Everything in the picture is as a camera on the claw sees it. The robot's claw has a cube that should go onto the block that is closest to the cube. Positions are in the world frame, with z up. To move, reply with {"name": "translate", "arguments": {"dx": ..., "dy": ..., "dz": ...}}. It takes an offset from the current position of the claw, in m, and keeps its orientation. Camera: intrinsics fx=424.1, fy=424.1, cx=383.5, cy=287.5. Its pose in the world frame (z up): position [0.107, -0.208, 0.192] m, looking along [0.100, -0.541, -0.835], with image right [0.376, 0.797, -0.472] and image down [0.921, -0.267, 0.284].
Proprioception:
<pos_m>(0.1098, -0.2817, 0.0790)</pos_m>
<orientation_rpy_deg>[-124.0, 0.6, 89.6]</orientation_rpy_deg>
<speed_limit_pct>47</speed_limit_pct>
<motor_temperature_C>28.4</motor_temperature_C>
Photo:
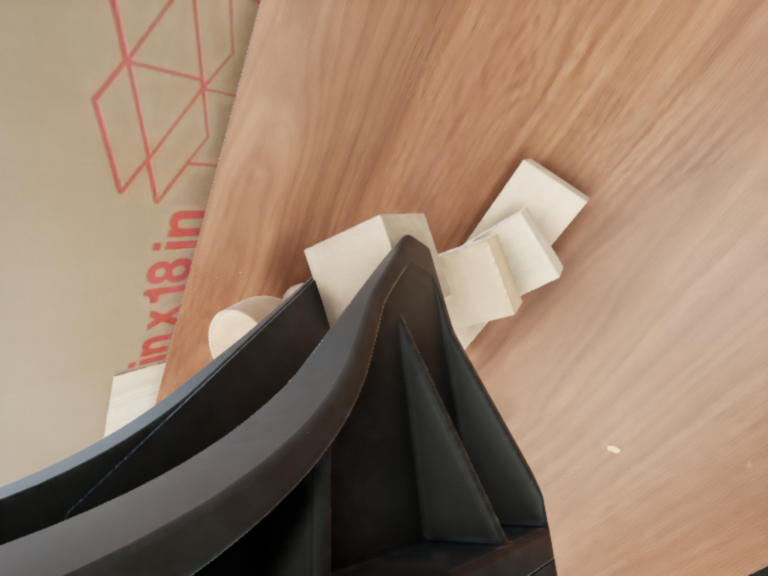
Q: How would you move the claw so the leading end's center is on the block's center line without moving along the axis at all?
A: {"name": "translate", "arguments": {"dx": 0.0172, "dy": 0.0110, "dz": 0.0000}}

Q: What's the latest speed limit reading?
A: 47%
